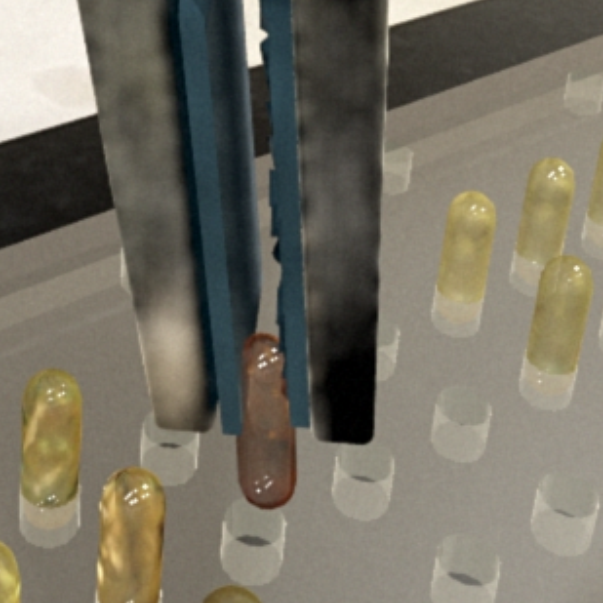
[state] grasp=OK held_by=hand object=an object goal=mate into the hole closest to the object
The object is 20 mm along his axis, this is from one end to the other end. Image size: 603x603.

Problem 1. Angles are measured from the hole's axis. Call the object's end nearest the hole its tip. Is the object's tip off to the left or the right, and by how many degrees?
The right, 7°
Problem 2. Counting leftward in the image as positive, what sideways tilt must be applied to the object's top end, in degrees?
-7°
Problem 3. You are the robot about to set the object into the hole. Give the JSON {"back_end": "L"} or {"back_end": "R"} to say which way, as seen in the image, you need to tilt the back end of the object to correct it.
{"back_end": "R"}
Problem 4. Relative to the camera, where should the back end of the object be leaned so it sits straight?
Toward the camera
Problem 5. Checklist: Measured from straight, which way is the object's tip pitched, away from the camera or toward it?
The tip is pitched 6° toward the camera.
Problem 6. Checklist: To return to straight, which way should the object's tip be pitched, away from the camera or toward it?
The tip should be pitched 6° away from the camera.
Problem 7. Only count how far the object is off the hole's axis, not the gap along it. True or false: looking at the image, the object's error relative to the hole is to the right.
True
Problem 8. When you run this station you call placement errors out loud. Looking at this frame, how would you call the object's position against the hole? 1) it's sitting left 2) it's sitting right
2
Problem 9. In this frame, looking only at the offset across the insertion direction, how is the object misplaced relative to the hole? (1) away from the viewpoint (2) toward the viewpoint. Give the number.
1
